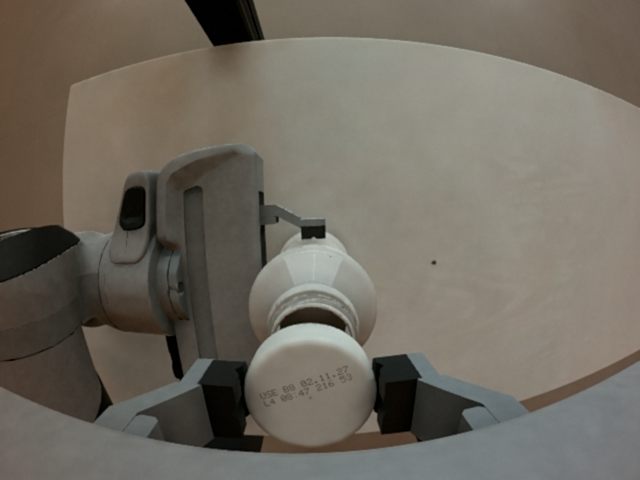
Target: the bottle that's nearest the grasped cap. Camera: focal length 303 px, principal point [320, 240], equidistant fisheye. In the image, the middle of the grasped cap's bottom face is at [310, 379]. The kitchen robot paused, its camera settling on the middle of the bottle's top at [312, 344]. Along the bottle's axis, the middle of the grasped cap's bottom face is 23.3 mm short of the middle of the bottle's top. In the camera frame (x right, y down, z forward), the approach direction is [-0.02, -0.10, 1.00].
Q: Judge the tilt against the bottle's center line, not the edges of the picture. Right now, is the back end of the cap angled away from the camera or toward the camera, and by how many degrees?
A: Toward the camera, 6 degrees

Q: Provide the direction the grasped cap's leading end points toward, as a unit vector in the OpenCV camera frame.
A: [-0.02, 0.00, 1.00]

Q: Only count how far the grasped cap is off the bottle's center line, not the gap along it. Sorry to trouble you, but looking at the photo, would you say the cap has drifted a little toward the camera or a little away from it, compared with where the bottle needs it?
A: away

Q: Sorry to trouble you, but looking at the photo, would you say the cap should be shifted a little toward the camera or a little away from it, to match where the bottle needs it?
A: toward

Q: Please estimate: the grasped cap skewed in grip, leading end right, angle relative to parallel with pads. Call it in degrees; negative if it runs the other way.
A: 0

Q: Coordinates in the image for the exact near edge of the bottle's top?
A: [313, 303]

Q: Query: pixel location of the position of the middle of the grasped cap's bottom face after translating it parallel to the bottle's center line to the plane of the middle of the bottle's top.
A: [311, 348]

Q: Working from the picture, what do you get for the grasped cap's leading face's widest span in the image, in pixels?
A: 120 px

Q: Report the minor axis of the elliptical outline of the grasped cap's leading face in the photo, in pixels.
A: 104 px

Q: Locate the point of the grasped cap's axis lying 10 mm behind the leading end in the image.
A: [310, 394]

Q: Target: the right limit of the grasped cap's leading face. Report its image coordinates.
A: [370, 379]
